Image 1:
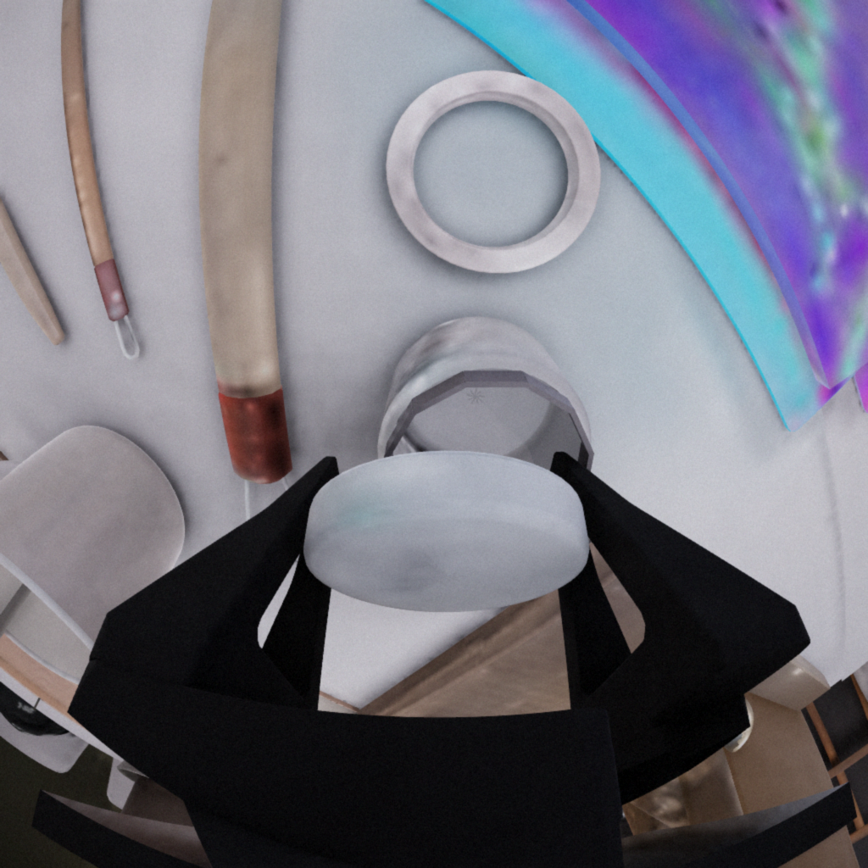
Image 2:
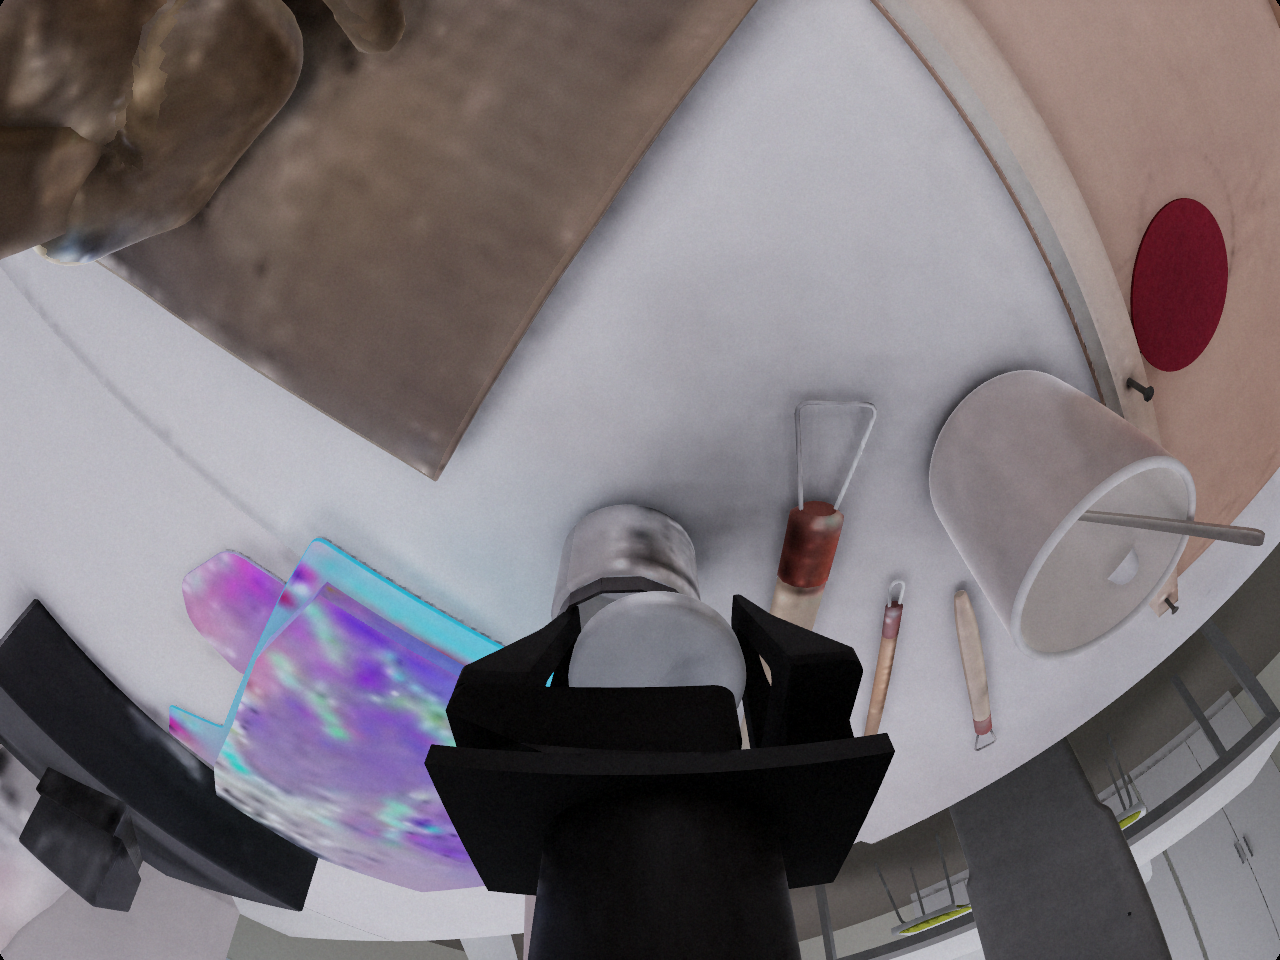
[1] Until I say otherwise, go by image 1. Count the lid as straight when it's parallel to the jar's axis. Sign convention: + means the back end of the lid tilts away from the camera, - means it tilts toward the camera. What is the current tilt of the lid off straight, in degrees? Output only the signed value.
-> +22
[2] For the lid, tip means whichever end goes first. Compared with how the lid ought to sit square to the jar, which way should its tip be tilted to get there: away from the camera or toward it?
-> Away from the camera
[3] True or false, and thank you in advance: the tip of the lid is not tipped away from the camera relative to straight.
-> True
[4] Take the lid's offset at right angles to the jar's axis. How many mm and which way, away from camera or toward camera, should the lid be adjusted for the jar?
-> 1 mm toward the camera.
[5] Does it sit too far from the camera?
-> Yes.
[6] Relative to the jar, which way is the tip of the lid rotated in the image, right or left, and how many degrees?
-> Right, 3 degrees
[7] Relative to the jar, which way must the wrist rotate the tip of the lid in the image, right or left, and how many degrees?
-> Left, 3 degrees
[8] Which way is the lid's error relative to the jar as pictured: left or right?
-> Left
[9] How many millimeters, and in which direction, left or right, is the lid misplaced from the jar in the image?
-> 12 mm, left
